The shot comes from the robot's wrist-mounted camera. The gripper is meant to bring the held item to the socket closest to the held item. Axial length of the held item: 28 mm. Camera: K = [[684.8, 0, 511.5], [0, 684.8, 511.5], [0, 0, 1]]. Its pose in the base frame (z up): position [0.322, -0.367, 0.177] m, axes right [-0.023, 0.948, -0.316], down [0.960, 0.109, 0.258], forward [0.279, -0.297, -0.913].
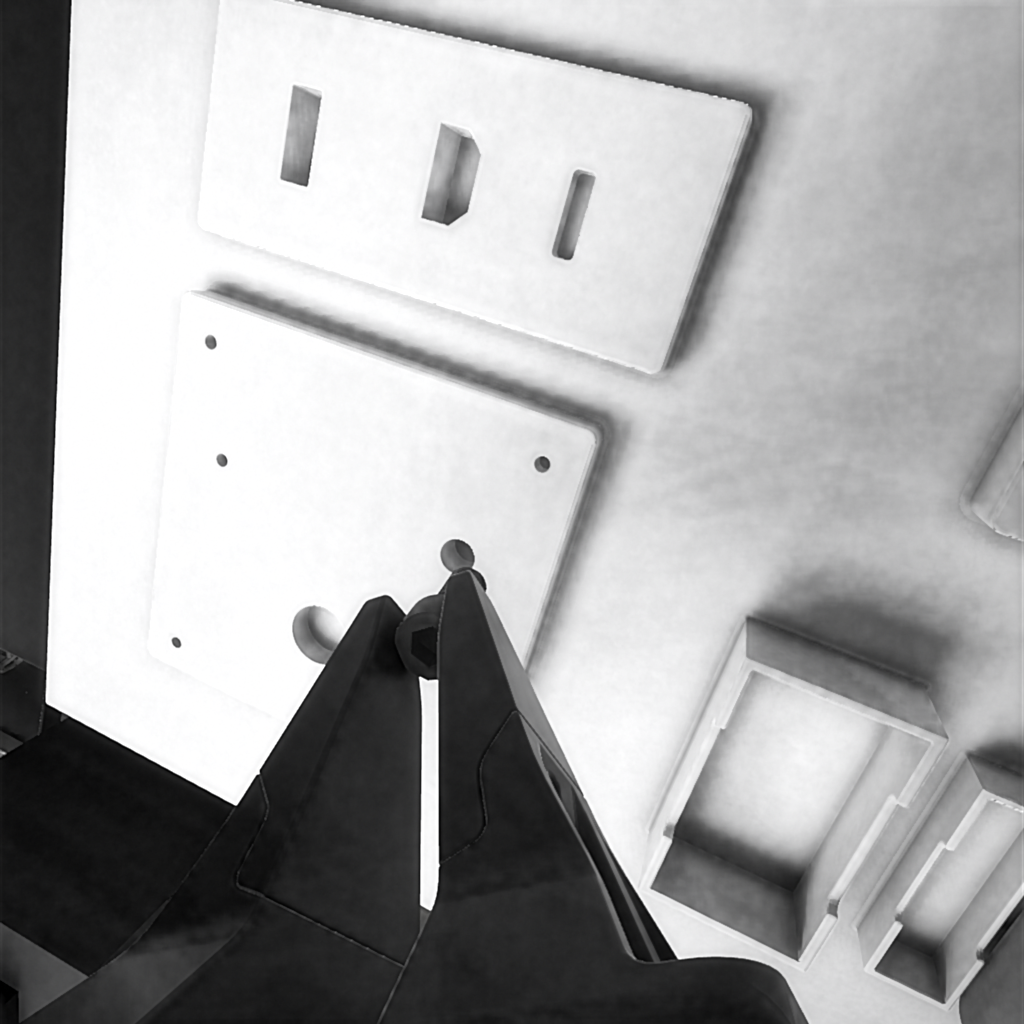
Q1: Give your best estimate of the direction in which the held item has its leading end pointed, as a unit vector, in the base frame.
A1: [0.01, -0.17, -0.99]

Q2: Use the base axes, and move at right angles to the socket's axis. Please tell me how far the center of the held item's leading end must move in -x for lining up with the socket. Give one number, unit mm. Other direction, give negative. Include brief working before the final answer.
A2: Move right ≈ -11.7 mm, along [-0.02, 1.00, 0.00]
Move down in the image ≈ 2.8 mm, along [1.00, 0.02, 0.00]
x: -11.7 × -0.02 + 2.8 × 1.0 = 3.0 mm
Final answer: -3.0

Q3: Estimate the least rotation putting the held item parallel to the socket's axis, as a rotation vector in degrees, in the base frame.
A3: [10, 1, 0]

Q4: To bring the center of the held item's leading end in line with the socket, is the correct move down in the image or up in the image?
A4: Down

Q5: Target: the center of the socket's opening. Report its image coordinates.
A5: (457, 556)

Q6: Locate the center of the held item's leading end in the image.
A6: (467, 584)

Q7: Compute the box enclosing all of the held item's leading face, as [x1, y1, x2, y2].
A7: [447, 566, 487, 603]

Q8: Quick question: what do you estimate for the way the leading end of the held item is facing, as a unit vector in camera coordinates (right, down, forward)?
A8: [0.15, -0.26, 0.95]

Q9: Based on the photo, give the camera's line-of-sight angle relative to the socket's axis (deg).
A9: 30 degrees

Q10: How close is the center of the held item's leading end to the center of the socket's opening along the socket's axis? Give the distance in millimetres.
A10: 22.4 mm

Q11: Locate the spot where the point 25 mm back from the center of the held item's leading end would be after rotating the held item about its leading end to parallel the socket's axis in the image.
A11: (412, 636)

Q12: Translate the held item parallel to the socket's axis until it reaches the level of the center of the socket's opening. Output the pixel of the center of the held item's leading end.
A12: (503, 551)
